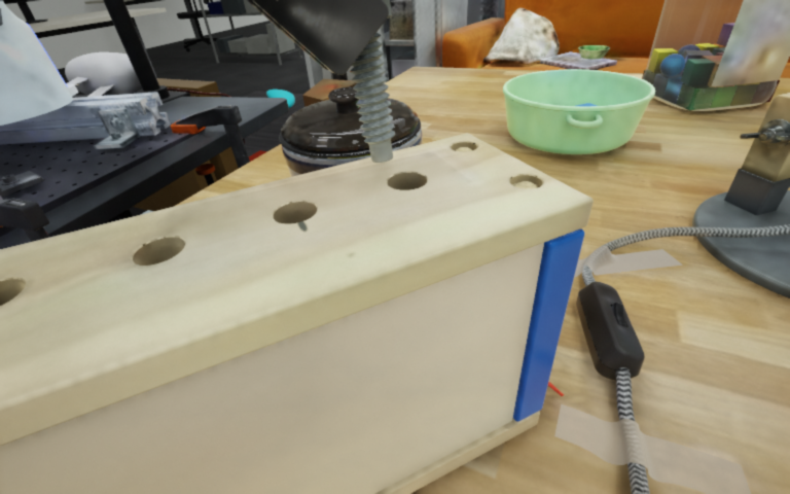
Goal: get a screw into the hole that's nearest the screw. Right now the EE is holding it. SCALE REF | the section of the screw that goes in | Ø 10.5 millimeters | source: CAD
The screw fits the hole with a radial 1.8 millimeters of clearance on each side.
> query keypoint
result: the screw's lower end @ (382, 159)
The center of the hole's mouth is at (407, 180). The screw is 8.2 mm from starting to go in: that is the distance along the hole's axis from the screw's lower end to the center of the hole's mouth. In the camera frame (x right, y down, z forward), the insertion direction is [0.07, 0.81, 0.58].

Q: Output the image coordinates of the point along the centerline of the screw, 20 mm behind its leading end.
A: (372, 98)
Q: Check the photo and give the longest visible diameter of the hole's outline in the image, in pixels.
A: 40
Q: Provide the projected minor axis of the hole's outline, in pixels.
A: 18
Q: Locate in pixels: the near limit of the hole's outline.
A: (408, 189)
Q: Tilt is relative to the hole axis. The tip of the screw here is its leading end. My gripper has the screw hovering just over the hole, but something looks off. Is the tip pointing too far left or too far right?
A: Too far right.
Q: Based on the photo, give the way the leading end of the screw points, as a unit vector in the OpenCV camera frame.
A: [0.15, 0.87, 0.47]
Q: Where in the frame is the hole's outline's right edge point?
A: (427, 178)
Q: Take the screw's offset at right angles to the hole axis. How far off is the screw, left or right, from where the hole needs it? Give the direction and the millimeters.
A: 7.9 mm left
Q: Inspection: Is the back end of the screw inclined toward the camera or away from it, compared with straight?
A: The back end is inclined 7° away from the camera.
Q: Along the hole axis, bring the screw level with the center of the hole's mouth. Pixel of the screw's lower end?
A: (384, 181)
